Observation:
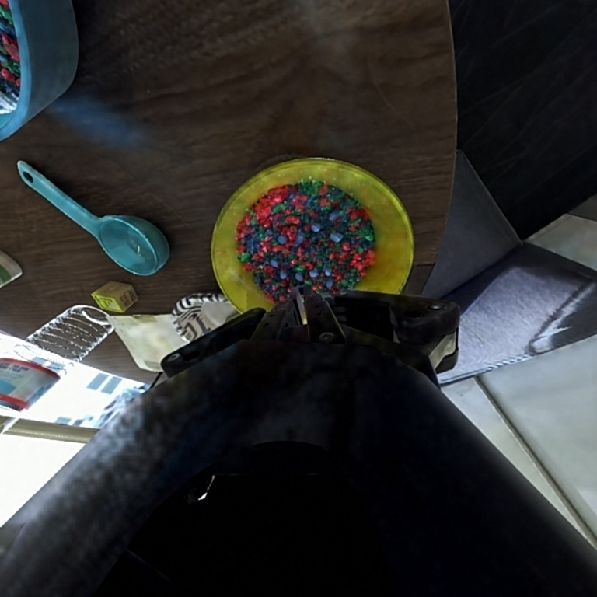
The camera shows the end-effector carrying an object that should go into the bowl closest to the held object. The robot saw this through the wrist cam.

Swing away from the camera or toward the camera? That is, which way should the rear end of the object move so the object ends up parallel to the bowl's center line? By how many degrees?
Hard to tell from this view: probably between 37° toward and 3° away. I'd look again from closer, or from another side.

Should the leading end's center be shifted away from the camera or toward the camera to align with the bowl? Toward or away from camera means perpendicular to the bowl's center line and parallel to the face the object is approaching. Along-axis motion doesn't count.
toward

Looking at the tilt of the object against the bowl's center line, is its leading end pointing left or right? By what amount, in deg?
Can't tell exactly from this view: probably between 19° left and 22° right. I'd look again from closer, or from another side.

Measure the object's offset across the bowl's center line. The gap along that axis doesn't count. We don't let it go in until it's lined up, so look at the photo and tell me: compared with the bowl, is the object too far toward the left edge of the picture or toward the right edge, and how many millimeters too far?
Toward the left edge, 6.5 mm

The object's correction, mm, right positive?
6.5 mm
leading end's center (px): (302, 288)
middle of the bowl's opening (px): (309, 279)
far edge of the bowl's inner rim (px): (308, 336)
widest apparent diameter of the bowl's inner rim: 195 px
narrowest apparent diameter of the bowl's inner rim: 171 px
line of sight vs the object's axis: 40°
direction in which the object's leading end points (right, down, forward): [-0.07, -0.68, 0.73]
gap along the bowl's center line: 8.7 mm
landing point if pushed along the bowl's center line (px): (302, 282)
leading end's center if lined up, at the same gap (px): (309, 285)
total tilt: 7°
